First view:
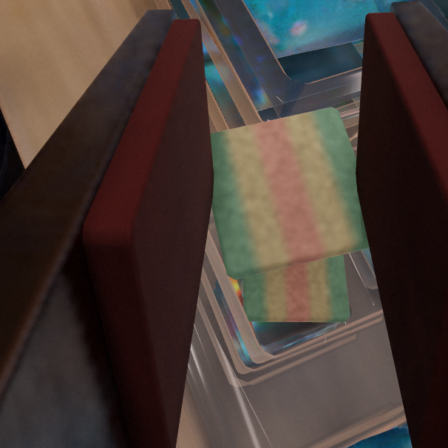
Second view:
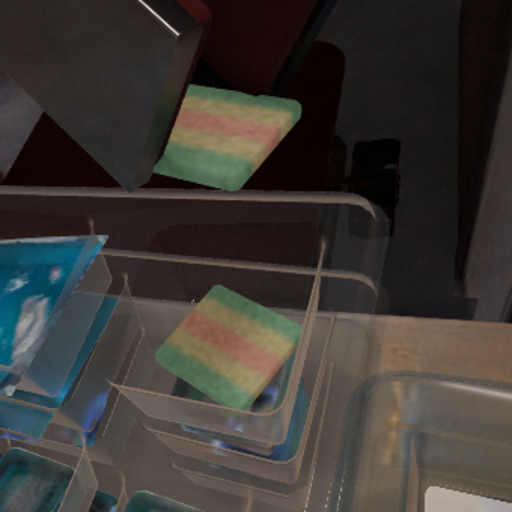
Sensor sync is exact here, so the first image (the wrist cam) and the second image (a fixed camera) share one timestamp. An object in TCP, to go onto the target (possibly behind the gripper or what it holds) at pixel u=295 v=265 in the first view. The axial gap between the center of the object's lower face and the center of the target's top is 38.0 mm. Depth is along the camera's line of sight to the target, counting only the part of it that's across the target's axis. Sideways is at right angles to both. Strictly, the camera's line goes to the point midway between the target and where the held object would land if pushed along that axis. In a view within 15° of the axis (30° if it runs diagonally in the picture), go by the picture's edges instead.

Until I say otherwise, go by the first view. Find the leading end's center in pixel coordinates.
(286, 193)
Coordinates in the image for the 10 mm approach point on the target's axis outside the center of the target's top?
(307, 246)
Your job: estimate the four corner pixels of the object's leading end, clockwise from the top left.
(198, 145), (335, 115), (383, 246), (229, 283)
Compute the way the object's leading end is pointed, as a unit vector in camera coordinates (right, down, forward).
[0.04, 0.48, 0.88]
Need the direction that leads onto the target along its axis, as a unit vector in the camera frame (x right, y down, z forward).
[-0.16, 0.45, 0.88]
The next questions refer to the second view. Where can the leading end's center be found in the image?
(203, 140)
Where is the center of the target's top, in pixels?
(226, 341)
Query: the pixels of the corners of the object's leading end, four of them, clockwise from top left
(102, 162), (177, 98), (302, 118), (237, 195)
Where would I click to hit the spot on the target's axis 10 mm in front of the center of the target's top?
(216, 311)
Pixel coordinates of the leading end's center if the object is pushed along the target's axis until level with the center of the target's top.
(244, 295)
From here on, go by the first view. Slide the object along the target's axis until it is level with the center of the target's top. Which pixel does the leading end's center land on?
(244, 281)
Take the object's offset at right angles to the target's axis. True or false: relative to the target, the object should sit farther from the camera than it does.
True
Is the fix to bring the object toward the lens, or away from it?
Away from the lens, 8.3 mm.
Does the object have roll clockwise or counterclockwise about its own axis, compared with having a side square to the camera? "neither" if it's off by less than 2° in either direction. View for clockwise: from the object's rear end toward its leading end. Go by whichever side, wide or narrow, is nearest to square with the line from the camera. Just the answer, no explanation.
counterclockwise
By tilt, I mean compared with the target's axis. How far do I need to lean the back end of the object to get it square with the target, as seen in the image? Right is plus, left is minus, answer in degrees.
11°
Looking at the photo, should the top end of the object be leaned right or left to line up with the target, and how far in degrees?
Right, 11°
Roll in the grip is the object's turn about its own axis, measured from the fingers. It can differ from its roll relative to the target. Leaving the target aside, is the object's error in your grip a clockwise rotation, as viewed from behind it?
No
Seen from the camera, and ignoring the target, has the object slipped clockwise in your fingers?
No
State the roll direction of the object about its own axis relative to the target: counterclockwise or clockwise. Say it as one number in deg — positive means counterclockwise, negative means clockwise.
+11
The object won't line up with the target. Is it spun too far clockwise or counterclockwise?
It's spun 11° too far counterclockwise.
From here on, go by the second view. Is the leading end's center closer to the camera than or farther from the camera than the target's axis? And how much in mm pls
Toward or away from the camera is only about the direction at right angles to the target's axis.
9.2 mm farther
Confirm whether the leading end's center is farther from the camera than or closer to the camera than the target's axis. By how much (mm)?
9.2 mm farther
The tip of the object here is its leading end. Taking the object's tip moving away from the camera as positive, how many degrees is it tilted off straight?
-6°
